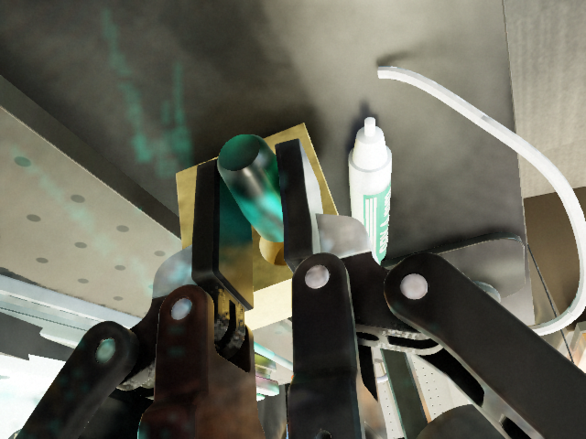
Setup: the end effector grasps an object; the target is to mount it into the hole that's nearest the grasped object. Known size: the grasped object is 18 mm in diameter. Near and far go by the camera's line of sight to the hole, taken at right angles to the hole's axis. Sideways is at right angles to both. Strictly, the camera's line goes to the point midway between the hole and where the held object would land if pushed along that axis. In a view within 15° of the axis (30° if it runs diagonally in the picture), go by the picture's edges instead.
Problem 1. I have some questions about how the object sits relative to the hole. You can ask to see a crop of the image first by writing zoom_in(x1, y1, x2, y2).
zoom_in(190, 110, 430, 350)
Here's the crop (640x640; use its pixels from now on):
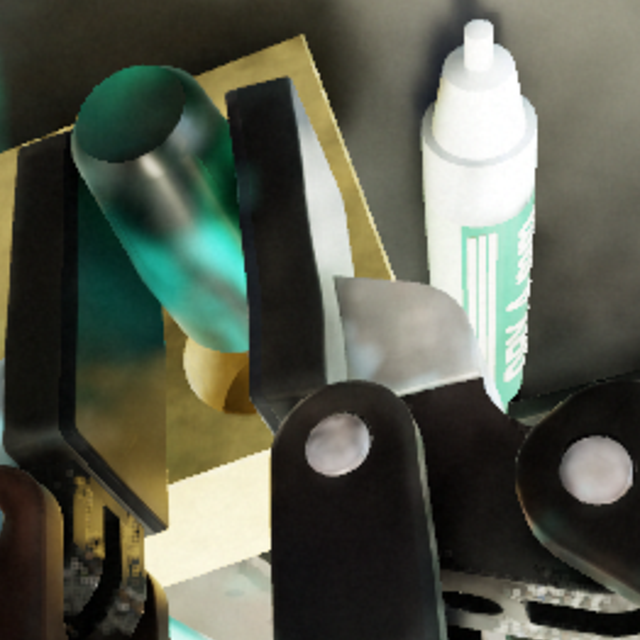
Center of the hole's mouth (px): [258, 345]
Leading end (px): [242, 283]
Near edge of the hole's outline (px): [291, 403]
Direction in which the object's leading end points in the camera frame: [0.31, 0.46, 0.83]
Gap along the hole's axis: 10 mm
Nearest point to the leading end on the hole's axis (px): [233, 301]
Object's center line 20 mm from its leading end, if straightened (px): [183, 178]
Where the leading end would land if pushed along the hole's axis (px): [267, 327]

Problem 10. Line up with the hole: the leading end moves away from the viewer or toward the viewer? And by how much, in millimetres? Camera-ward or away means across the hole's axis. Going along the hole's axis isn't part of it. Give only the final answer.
Toward, 2 mm

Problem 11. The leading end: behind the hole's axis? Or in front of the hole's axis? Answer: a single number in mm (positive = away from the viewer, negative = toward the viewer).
2

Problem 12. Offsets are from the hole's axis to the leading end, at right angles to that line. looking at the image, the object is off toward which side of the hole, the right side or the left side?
the right side

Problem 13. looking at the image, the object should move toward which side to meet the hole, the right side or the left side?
the left side

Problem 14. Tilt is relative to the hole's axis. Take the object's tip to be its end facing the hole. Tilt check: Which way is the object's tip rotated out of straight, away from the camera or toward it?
The tip is rotated 4° away from the camera.

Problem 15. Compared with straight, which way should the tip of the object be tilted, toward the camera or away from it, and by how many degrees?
Toward the camera, 4°

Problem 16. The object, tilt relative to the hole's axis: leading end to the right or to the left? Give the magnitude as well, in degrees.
Right, 4°
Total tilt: 6°
